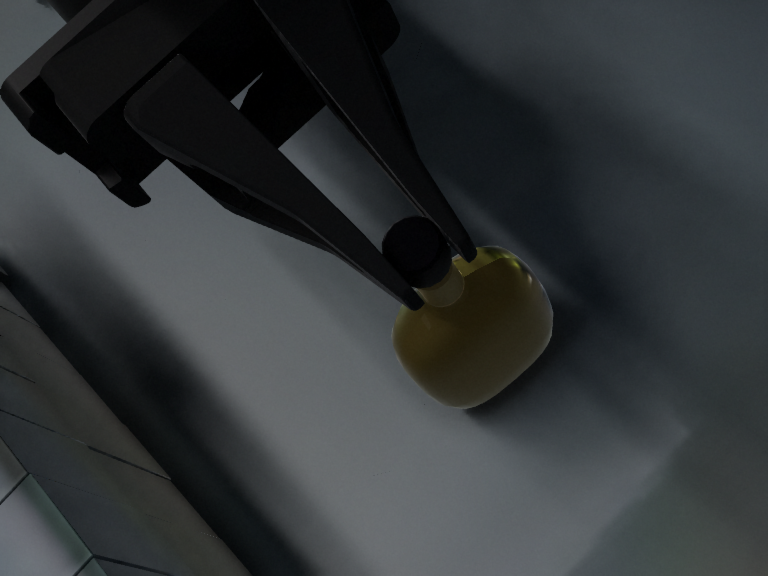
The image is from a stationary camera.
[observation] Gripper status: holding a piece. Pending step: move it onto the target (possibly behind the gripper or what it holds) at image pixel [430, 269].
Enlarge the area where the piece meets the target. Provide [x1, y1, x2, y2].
[380, 220, 480, 320]
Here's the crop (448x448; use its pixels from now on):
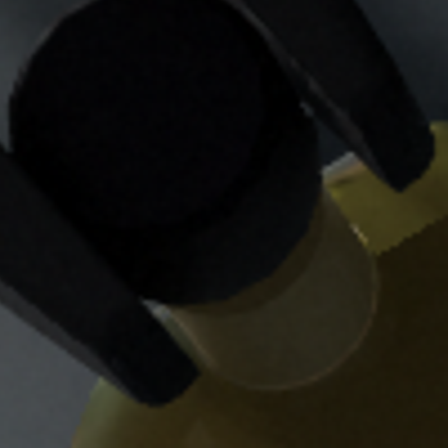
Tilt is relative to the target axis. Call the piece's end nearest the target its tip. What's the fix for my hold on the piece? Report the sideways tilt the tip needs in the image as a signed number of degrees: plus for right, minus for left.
6°
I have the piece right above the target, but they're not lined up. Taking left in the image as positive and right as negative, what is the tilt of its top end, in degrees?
-6°
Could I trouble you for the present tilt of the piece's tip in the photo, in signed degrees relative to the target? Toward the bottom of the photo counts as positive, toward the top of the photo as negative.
-8°
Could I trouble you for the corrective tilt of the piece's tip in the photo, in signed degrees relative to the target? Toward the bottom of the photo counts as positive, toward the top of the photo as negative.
+8°
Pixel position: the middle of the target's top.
(227, 222)
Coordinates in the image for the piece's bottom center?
(189, 177)
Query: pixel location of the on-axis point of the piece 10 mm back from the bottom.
(155, 128)
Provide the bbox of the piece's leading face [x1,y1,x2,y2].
[57, 46, 324, 309]
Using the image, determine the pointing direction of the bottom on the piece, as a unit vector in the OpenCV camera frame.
[0.22, 0.24, 0.95]
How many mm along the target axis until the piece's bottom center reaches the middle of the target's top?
6.9 mm
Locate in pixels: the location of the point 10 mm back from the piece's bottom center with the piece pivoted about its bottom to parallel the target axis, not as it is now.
(137, 106)
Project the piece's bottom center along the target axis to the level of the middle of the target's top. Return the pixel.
(224, 223)
